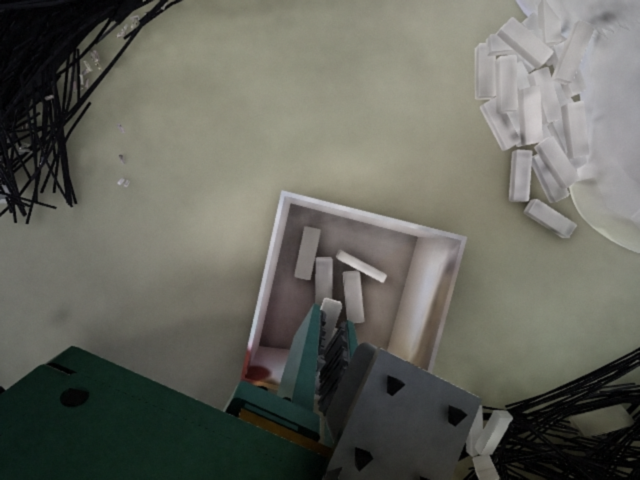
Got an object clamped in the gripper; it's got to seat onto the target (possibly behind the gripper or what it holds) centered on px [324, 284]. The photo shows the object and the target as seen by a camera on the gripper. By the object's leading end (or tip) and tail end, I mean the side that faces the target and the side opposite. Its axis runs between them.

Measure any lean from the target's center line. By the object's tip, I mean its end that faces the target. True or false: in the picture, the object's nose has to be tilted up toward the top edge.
False
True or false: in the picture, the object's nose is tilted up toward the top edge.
True
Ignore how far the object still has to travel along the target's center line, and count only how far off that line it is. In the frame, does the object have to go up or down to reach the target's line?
It has to go up in the frame.
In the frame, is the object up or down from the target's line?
It's down from the line in the frame.
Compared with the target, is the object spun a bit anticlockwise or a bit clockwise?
clockwise
